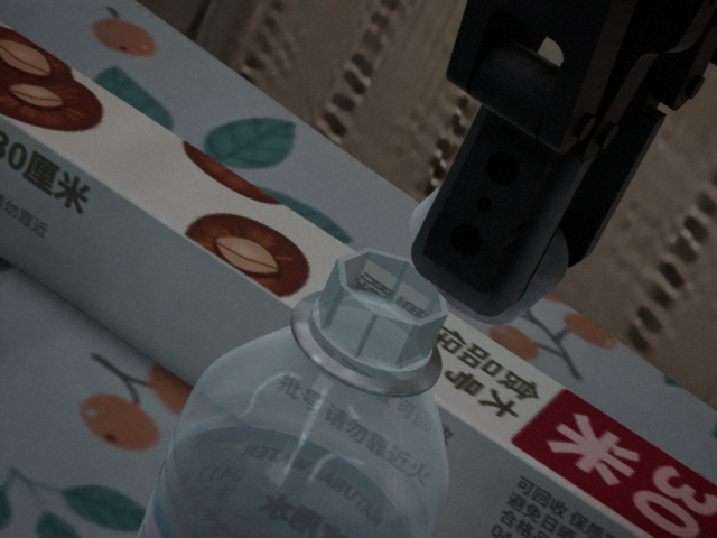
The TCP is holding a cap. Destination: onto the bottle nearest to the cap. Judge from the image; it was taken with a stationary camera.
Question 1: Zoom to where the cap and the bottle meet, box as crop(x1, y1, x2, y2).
crop(250, 100, 600, 450)
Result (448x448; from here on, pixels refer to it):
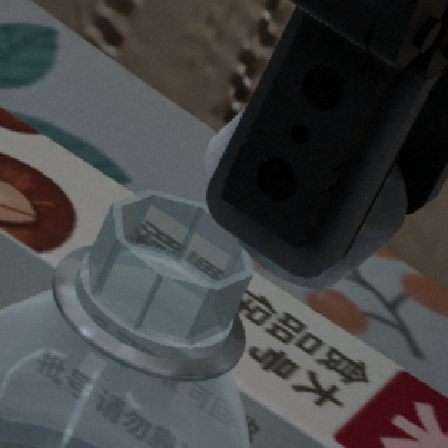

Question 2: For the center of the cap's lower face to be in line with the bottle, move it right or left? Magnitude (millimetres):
Left, 11 mm

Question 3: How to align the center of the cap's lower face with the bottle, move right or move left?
Left

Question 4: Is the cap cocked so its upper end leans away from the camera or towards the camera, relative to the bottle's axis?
Towards

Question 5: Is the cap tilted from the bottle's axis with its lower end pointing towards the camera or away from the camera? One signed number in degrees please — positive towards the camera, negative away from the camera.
-5

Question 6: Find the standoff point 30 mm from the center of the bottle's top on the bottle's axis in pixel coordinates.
[254, 82]

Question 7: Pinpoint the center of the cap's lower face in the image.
[277, 208]

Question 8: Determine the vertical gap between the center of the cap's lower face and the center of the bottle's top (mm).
10 mm

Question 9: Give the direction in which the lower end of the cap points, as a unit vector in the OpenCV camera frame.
[-0.62, 0.54, 0.57]

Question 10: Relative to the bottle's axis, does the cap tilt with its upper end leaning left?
No

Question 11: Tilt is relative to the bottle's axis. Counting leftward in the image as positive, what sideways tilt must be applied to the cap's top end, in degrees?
20°

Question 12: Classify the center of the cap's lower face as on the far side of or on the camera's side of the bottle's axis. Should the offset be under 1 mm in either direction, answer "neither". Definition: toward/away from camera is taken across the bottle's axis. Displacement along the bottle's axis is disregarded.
Far side

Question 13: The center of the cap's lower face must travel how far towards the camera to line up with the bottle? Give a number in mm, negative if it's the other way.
4

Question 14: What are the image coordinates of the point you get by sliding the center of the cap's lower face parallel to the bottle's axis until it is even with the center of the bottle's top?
[254, 256]

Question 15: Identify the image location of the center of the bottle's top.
[183, 238]

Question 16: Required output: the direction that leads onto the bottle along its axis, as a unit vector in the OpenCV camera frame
[-0.35, 0.78, 0.52]
